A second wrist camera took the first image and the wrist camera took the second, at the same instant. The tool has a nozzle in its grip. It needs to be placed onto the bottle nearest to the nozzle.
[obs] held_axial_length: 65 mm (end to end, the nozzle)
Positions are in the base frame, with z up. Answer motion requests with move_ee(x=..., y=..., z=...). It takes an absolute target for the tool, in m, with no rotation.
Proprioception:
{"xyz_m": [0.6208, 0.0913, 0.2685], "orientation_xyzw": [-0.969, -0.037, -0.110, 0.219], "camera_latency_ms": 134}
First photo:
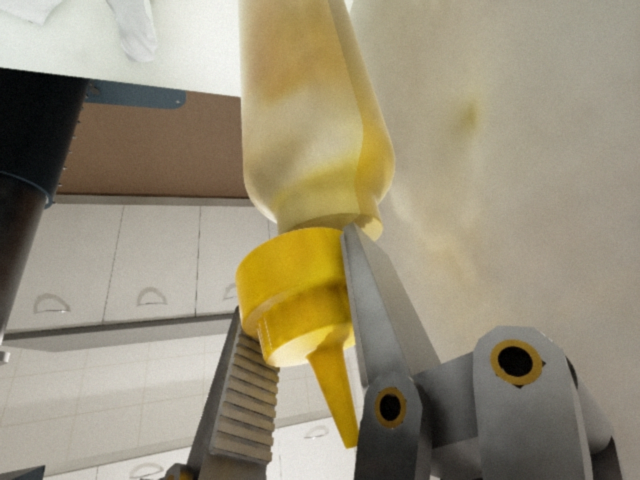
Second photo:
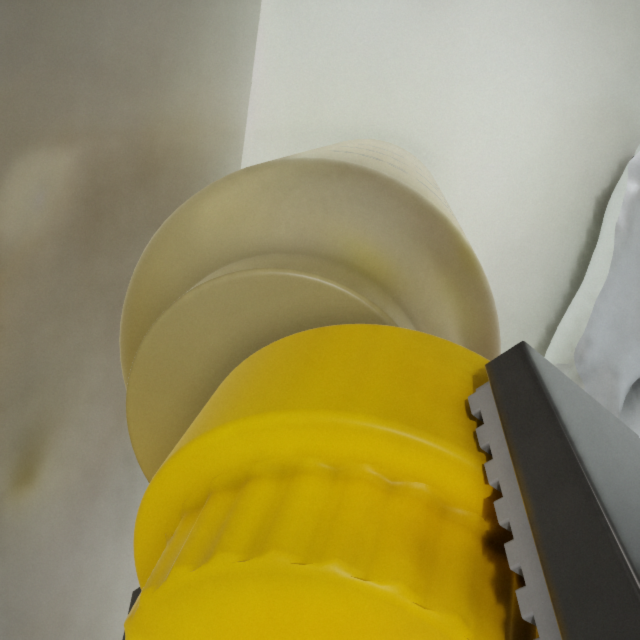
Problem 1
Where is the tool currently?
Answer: [0.6208, 0.0913, 0.2685]
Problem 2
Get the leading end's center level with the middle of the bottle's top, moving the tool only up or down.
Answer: move_ee(x=0.6208, y=0.0913, z=0.2552)
